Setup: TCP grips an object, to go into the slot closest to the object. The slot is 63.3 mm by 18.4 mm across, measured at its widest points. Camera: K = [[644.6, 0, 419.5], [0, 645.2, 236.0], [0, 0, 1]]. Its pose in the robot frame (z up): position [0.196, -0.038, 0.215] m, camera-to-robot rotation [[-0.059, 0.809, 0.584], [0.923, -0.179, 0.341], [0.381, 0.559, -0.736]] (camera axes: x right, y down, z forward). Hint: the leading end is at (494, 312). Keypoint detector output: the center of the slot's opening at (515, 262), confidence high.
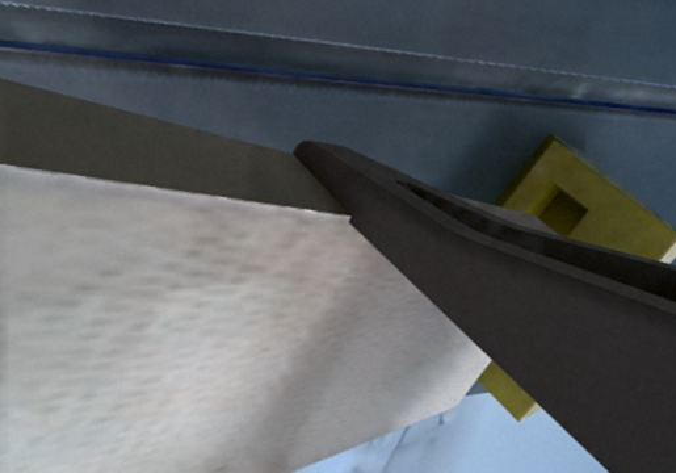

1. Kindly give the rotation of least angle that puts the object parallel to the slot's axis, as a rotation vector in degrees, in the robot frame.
[-1, 0, 0]
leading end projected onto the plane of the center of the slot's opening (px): (538, 306)
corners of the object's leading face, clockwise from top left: (533, 215), (577, 248), (457, 405), (421, 369)
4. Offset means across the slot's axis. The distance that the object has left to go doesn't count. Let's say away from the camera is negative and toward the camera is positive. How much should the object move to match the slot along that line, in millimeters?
-8 mm
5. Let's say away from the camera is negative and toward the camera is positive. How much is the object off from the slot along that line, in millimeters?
+8 mm
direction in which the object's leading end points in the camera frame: [0.48, 0.06, 0.87]
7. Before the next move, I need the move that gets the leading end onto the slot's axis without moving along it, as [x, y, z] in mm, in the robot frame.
[-9.4, -2.6, -15.6]
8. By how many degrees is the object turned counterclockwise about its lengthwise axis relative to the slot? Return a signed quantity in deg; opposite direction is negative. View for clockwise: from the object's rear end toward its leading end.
2.2
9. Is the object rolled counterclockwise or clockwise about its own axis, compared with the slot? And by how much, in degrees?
counterclockwise, 2.2 degrees
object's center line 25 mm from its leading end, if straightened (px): (460, 317)
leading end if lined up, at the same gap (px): (467, 259)
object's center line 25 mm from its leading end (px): (459, 316)
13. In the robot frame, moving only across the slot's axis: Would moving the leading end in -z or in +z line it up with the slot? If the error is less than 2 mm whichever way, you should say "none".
-z
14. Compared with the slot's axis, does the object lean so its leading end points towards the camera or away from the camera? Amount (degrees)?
towards, 0.6 degrees
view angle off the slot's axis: 19.8 degrees
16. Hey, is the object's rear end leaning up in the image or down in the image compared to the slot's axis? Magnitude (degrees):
up, 0.3 degrees
